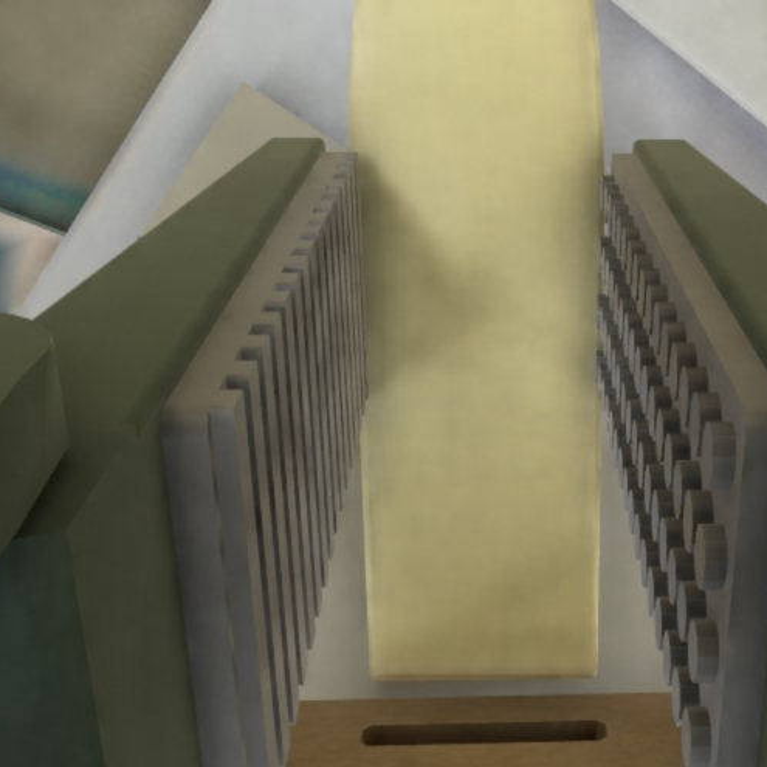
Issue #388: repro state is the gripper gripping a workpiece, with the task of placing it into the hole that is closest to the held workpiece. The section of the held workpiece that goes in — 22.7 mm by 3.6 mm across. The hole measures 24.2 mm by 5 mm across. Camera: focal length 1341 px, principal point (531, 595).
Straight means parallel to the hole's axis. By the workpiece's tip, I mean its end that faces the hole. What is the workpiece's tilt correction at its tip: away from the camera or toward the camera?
The tip needs 3° away from the camera.

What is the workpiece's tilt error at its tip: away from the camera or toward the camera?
The tip is off by 3° toward the camera.

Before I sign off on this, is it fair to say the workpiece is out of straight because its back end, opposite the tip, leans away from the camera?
Yes

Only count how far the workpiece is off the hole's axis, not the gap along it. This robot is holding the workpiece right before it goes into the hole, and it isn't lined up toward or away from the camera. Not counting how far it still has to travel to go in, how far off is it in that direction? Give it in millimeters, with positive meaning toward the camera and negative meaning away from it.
-3.2 mm

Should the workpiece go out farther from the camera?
No

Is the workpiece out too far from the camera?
Yes

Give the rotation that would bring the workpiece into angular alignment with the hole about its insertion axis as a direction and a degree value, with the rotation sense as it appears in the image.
clockwise 2 deg
